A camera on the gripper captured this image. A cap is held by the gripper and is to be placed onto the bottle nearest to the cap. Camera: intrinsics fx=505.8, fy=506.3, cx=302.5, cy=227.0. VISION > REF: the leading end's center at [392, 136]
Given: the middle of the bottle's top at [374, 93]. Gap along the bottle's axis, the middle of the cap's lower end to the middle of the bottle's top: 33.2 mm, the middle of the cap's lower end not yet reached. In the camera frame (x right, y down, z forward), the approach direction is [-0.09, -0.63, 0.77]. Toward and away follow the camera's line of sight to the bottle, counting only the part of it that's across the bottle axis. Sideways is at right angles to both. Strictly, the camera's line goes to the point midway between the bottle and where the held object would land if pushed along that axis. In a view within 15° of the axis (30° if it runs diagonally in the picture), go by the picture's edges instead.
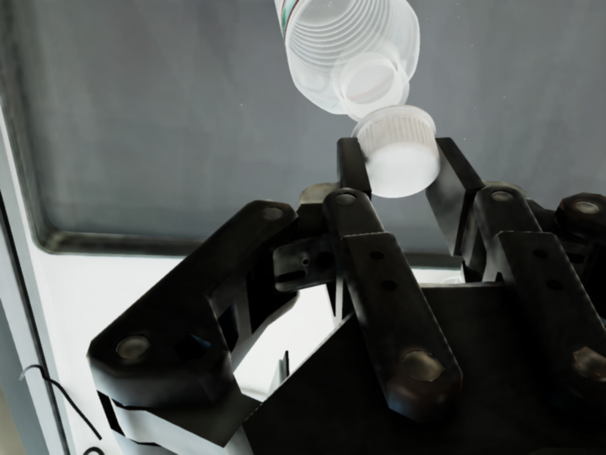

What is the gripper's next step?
Tilt the cap's back end 10.2° to the right and 12.2° nearer to the camera, pivoting on its leading end. Move the cap 0.5 mm to the right and 0.6 mm further from the camera. Then guide it straight on.
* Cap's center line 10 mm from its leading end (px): [396, 158]
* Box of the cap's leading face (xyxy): [350, 103, 435, 164]
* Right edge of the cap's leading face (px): [433, 121]
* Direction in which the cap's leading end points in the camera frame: [-0.03, -0.81, 0.58]
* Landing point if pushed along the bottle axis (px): [372, 93]
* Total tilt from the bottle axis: 15.8°
